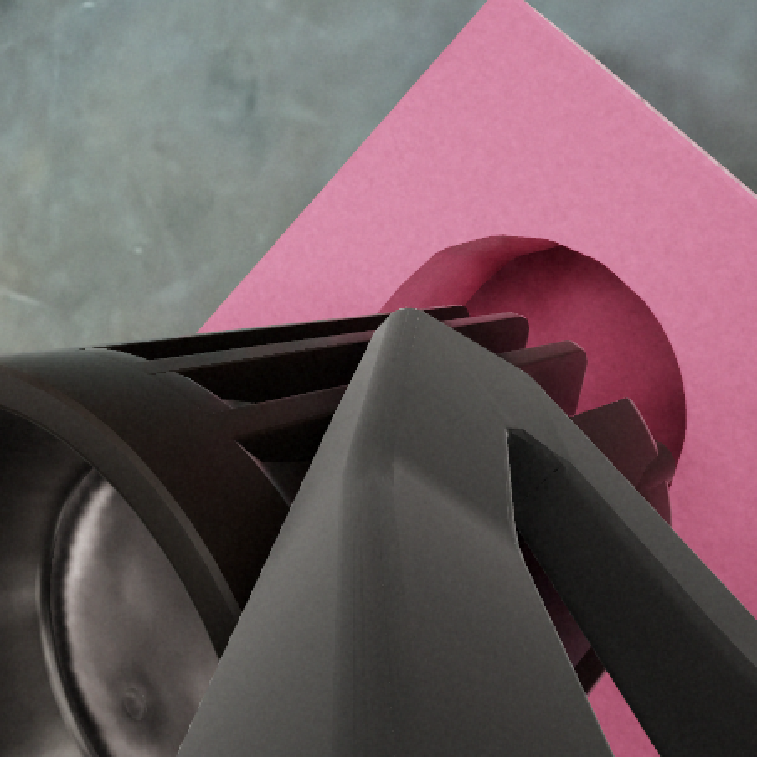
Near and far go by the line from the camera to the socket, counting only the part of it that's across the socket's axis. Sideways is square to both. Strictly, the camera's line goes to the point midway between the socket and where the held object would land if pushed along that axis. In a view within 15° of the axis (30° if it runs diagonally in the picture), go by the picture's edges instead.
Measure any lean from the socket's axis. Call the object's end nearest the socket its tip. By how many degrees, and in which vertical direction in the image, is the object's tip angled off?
2° up

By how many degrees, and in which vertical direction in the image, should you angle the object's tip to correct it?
2° down

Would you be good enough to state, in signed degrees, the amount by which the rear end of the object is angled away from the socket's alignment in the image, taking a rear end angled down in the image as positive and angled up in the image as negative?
+2°

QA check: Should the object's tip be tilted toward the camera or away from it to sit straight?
The tip should be tilted 7° away from the camera.

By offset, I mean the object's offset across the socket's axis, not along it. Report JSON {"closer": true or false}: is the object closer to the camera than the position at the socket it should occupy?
{"closer": true}

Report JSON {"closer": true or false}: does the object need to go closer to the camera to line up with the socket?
{"closer": false}

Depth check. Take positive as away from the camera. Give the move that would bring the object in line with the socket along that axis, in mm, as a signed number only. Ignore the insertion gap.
+1.4

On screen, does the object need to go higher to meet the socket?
Yes

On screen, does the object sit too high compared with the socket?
No
